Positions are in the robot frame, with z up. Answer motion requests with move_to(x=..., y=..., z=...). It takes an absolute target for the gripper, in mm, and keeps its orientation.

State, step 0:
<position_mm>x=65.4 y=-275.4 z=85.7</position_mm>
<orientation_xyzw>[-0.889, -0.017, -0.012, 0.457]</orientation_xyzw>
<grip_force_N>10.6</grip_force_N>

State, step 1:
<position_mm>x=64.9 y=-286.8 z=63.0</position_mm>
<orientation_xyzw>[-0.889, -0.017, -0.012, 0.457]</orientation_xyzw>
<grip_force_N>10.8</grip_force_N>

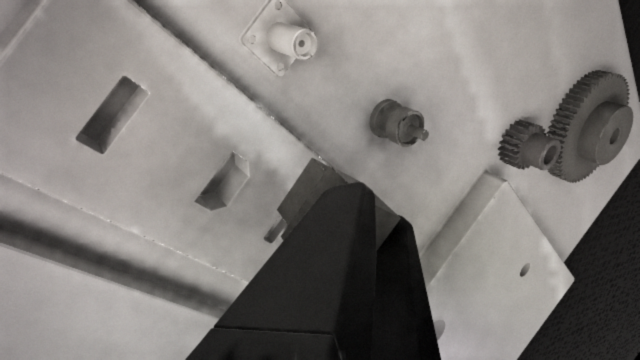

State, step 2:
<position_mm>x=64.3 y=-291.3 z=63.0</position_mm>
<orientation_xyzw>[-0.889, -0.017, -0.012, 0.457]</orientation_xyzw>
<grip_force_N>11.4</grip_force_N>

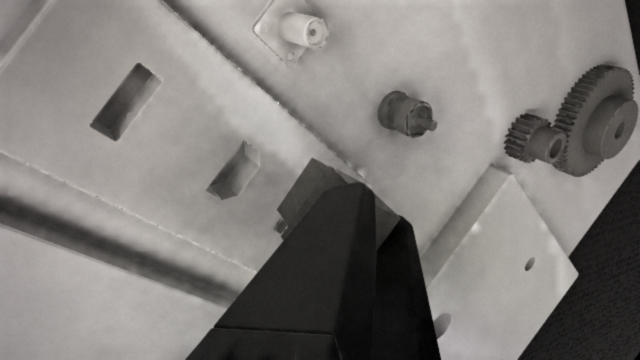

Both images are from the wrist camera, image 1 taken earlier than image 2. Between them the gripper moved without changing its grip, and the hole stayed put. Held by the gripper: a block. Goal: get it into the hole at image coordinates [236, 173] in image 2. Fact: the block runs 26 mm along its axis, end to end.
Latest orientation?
[-0.889, -0.017, -0.012, 0.457]
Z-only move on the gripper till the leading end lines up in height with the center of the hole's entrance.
move_to(x=64.3, y=-291.3, z=35.1)
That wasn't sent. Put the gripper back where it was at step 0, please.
move_to(x=65.4, y=-275.4, z=85.7)
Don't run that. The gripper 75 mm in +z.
move_to(x=64.3, y=-291.3, z=138.0)
